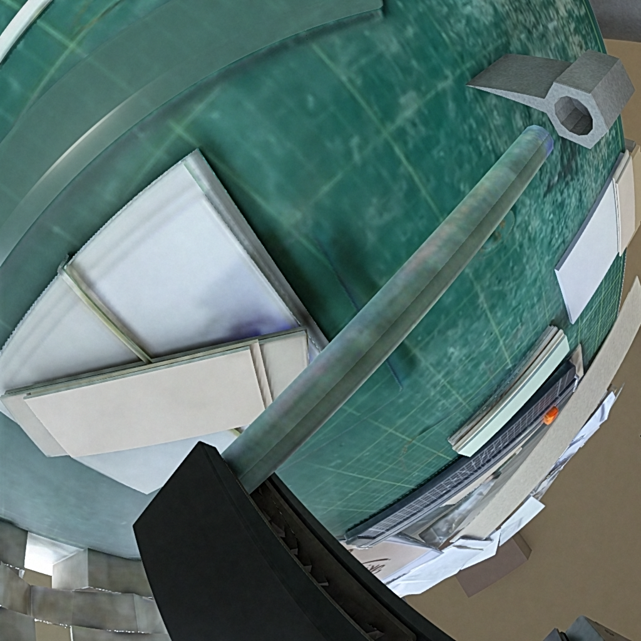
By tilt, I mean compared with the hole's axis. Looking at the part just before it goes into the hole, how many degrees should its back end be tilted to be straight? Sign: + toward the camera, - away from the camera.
-13°
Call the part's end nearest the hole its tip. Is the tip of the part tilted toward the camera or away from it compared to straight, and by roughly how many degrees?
Away from the camera, 13°
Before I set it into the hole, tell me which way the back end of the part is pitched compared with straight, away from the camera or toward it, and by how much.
Toward the camera by 13°
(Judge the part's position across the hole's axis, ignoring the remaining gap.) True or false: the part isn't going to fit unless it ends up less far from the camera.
False
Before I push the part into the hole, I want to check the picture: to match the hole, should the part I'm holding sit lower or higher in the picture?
lower
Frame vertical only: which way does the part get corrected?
Toward the bottom
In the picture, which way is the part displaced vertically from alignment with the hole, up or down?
Up
